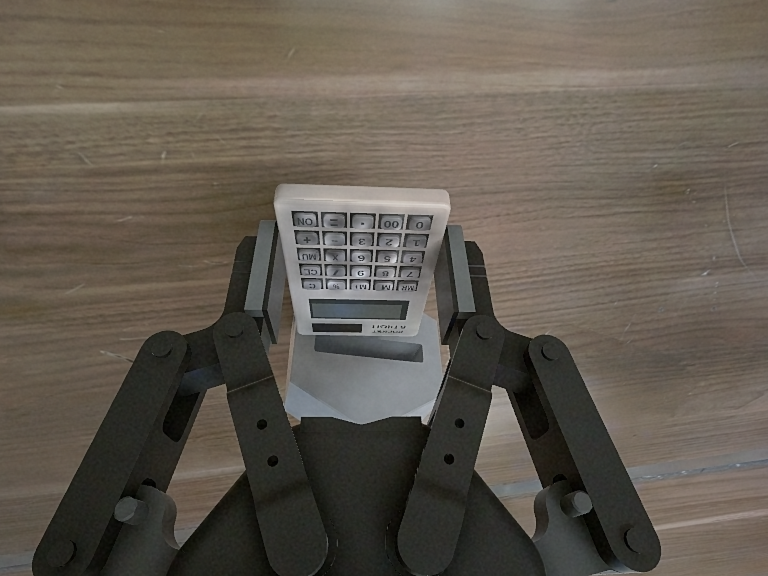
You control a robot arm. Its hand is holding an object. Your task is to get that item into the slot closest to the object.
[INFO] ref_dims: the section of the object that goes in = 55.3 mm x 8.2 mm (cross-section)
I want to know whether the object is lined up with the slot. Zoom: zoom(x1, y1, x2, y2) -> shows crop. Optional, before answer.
zoom(120, 90, 470, 440)
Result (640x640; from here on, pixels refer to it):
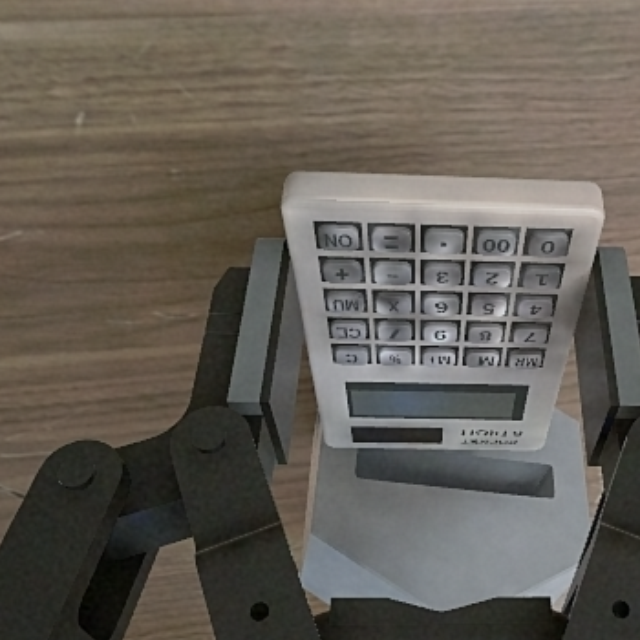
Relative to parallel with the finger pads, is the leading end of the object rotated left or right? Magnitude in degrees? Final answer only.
0°
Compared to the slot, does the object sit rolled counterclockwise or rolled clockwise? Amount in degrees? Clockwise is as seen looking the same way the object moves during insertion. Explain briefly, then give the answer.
Across its leading end, its midline runs from (327, 435) to (541, 438)
Matched to the slot, that would run from (327, 434) to (541, 439)
So it's rolled about 0°
So: 0°
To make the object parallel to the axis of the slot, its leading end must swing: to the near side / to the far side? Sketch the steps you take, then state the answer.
Leading end at (435, 437)
50 mm back along its center line: (439, 319)
If it were straight, that would be at (485, 314)
The difference has a component of 20.3 px to the near side
At about 3.62 px/mm, that's 20.3 / 3.62 = 5.6 mm
Its rear end leans asin(5.6 / 50) = 6° that way, so its leading end points to the far side
So: Near side
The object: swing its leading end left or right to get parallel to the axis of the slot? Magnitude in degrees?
Left, 9°
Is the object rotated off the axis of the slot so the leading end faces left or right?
Right
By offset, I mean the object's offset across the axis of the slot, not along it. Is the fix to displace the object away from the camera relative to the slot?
Yes
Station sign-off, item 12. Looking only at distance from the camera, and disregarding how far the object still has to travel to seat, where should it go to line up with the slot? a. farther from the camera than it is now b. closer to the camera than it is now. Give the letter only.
a
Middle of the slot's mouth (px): (457, 471)
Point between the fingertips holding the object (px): (441, 283)
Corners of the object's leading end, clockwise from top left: (329, 421), (540, 425), (542, 452), (326, 449)
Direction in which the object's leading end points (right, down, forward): [-0.07, 0.56, 0.83]
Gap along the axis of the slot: 27.0 mm
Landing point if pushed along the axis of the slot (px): (415, 486)
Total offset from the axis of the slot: 13.7 mm
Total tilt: 11°
